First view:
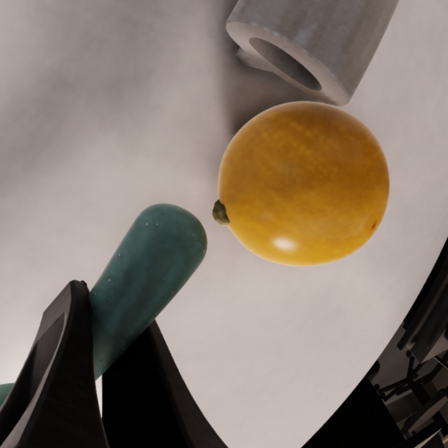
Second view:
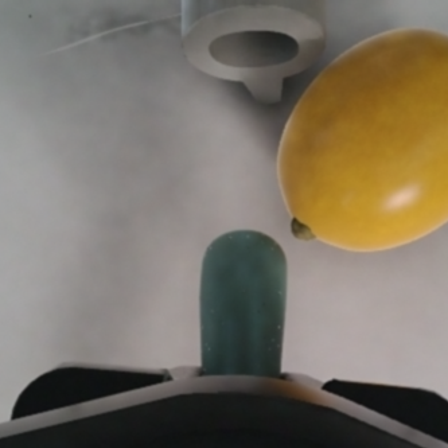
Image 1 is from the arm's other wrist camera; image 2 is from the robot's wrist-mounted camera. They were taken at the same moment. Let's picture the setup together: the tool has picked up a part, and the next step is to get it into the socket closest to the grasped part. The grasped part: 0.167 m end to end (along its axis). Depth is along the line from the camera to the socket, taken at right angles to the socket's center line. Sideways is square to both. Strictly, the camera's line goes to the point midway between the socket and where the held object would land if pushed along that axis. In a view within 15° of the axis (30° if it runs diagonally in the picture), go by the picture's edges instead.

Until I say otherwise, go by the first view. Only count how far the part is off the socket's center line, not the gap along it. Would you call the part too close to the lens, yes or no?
Yes
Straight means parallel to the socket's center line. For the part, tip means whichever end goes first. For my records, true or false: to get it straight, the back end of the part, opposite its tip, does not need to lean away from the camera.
False
